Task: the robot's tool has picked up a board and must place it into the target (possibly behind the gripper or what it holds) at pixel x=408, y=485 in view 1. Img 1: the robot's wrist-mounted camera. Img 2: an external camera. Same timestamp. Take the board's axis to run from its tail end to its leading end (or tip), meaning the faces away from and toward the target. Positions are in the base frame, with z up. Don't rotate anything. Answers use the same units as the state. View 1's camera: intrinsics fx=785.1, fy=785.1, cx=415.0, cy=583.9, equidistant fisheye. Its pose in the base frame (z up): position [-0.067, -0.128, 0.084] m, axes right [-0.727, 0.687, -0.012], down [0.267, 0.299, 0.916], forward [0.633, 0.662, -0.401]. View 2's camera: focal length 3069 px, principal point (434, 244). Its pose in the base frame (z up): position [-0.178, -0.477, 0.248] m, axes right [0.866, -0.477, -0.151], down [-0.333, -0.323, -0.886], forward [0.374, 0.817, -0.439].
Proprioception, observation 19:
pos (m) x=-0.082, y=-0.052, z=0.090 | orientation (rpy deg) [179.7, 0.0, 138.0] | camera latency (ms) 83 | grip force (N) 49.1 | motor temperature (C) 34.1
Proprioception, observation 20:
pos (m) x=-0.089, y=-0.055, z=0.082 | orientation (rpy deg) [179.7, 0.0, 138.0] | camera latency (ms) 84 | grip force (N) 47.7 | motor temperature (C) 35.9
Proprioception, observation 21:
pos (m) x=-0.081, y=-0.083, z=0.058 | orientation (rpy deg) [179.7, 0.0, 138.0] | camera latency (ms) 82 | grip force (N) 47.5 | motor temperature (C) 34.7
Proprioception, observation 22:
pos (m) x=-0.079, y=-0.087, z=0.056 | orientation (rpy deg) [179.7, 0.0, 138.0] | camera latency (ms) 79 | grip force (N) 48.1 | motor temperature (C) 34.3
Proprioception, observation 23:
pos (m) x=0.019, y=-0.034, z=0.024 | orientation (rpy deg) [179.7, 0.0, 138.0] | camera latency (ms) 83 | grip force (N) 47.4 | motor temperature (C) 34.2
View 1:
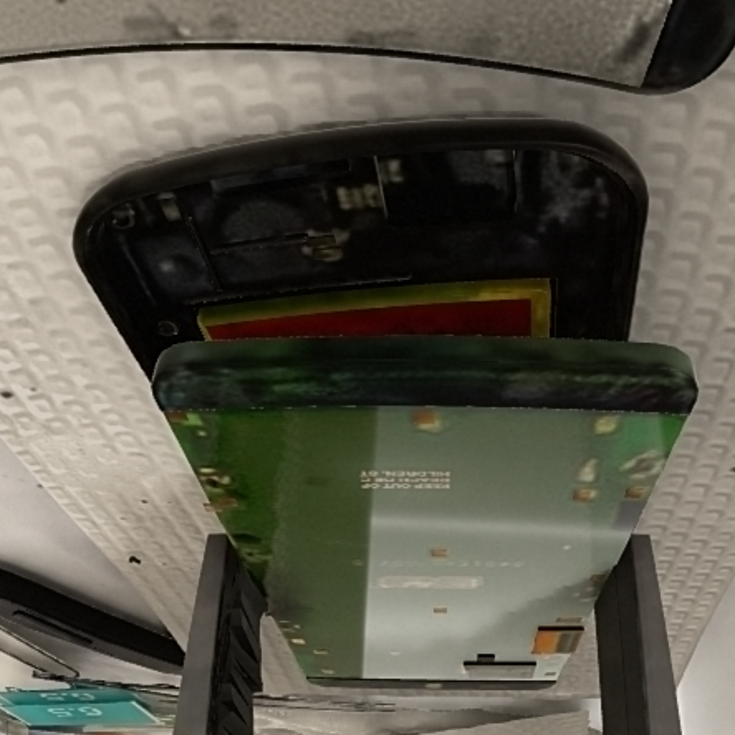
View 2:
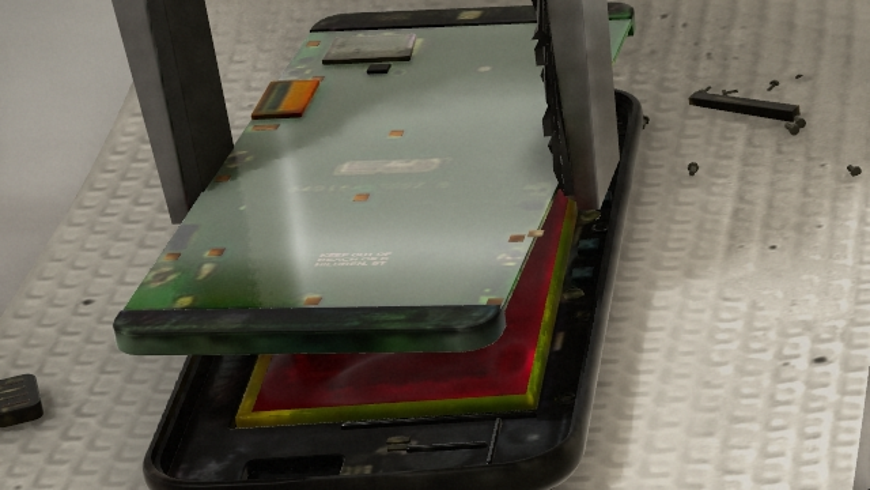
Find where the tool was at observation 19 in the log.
x=-0.082, y=-0.052, z=0.090
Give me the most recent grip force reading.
47.4 N
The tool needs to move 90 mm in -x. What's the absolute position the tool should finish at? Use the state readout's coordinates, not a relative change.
x=-0.071, y=-0.034, z=0.024
